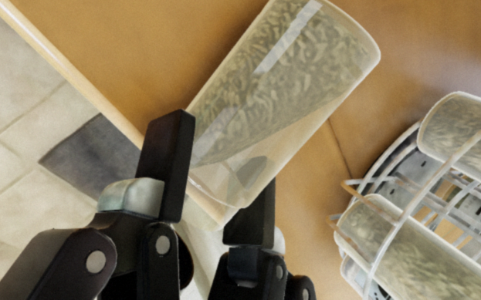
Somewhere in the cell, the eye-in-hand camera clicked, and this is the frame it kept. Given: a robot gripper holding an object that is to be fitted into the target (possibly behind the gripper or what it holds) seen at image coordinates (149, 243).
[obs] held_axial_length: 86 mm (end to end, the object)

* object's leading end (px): [187, 192]
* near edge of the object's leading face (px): [173, 212]
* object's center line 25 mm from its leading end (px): [224, 148]
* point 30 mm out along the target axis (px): [188, 188]
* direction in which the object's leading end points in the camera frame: [-0.60, 0.77, 0.22]
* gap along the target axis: 26.9 mm
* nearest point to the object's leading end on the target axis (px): [184, 194]
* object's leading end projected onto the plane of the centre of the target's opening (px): [153, 240]
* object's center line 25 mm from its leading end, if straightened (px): [221, 144]
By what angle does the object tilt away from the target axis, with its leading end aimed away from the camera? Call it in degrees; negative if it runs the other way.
3
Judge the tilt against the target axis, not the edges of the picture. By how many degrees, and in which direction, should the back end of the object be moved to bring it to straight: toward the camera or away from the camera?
3°, away from the camera
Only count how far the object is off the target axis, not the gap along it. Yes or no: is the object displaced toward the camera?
No
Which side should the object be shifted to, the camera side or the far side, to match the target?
The camera side, 3.7 mm.
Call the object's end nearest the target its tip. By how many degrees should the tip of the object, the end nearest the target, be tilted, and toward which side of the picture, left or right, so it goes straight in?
4° to the right
